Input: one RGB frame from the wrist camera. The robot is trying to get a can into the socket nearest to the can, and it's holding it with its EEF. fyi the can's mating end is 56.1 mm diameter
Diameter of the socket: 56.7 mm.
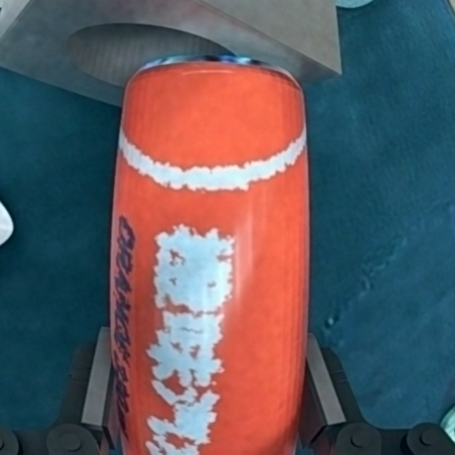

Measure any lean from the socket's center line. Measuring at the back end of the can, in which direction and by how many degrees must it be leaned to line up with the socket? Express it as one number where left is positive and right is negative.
+2.0°
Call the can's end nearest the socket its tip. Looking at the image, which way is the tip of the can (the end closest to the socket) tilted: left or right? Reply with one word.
left
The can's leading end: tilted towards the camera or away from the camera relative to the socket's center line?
towards
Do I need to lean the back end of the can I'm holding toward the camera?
Yes.
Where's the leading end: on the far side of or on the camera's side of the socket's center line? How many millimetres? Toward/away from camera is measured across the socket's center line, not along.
0 mm
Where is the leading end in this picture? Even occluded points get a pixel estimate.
(215, 80)
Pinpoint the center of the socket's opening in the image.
(152, 66)
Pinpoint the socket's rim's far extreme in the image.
(155, 93)
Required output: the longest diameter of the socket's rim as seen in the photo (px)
181
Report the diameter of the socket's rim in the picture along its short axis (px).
67
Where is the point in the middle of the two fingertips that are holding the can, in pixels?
(207, 357)
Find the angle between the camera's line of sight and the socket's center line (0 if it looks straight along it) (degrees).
69.2
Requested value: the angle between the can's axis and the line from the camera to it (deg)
74.5
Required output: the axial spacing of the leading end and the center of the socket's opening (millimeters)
2
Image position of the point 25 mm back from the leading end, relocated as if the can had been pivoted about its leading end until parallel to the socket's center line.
(210, 159)
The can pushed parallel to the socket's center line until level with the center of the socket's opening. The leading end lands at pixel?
(215, 73)
